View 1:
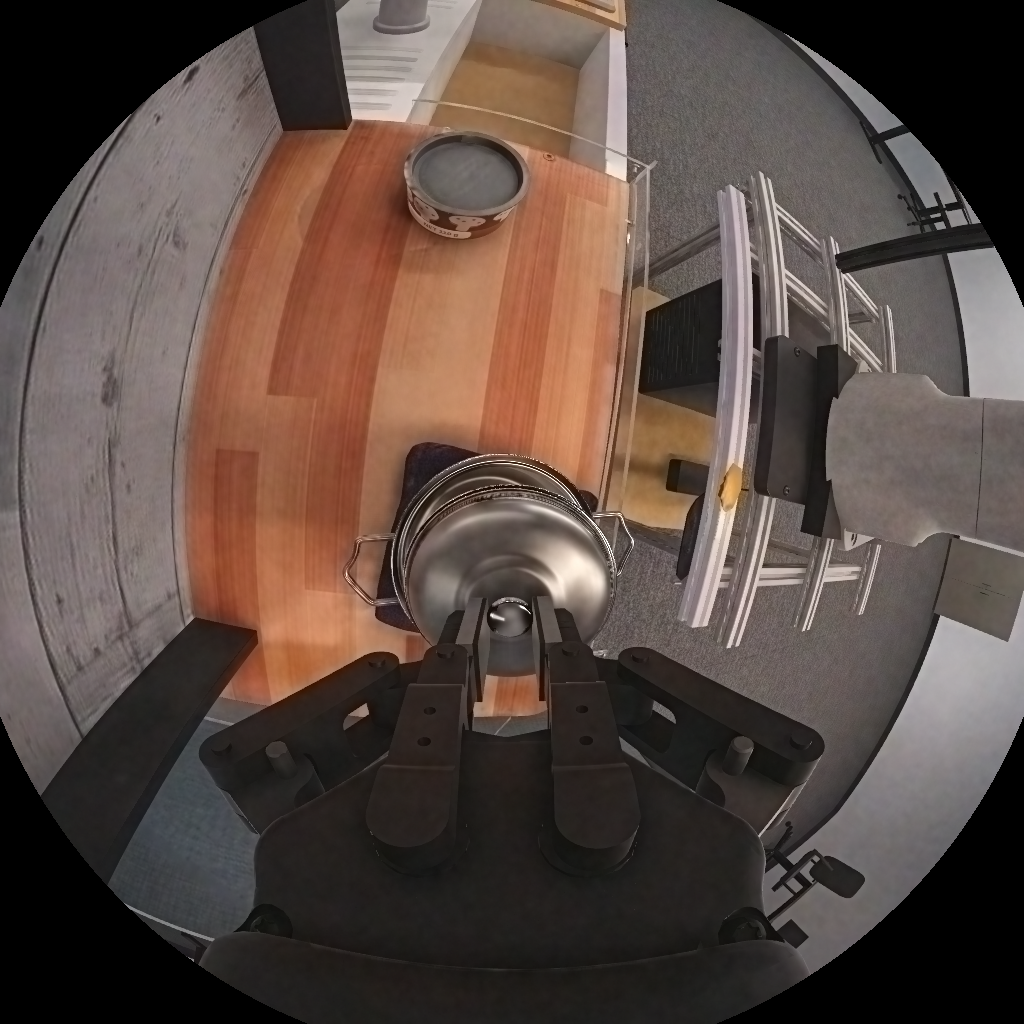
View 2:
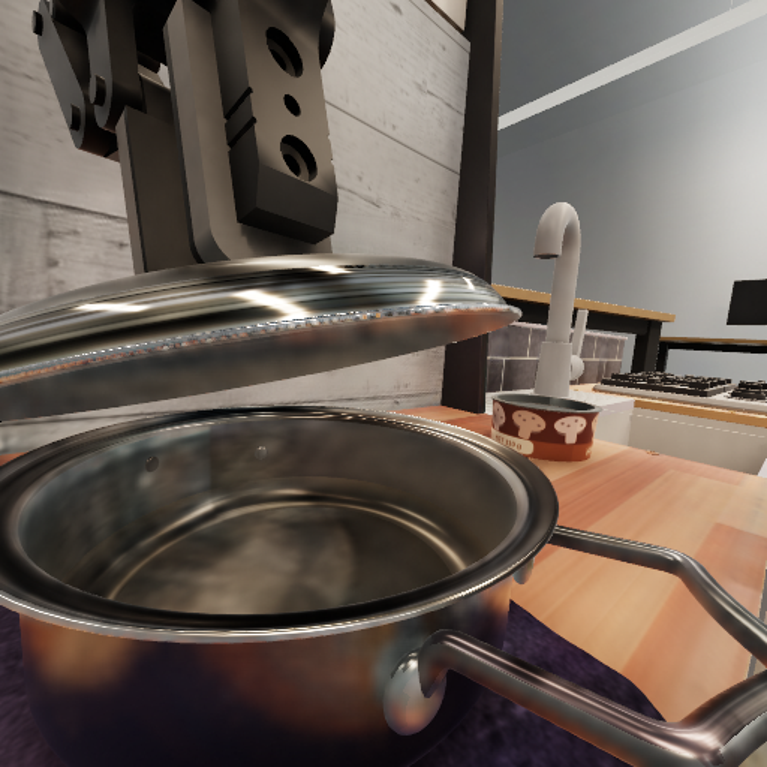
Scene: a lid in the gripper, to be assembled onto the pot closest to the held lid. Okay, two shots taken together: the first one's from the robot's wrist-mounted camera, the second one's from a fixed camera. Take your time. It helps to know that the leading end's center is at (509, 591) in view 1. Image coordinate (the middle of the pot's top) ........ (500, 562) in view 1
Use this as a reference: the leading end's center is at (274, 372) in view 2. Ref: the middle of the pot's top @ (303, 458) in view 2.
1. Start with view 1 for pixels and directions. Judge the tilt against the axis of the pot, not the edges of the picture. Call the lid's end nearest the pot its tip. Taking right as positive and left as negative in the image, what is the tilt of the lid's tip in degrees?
15.1°

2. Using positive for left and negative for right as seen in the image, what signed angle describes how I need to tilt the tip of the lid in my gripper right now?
15.1°

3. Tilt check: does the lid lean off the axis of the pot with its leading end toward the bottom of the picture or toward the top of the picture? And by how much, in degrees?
5.1 degrees up

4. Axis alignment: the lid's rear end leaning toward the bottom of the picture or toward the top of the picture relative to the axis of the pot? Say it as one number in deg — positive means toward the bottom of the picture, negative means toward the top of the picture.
5.1

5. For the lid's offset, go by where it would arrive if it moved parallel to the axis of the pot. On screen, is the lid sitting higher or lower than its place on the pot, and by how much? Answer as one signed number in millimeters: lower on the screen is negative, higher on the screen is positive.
-7.1 mm

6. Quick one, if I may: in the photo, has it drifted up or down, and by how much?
Down, 7.1 mm
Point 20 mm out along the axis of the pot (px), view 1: (511, 576)
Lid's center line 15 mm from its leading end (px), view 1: (509, 609)
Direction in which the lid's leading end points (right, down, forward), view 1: [-0.01, -0.26, 0.96]
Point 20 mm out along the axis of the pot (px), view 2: (306, 364)
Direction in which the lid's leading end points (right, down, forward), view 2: [0.19, 0.98, 0.02]
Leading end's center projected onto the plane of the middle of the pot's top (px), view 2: (272, 464)
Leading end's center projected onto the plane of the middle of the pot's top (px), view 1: (499, 577)
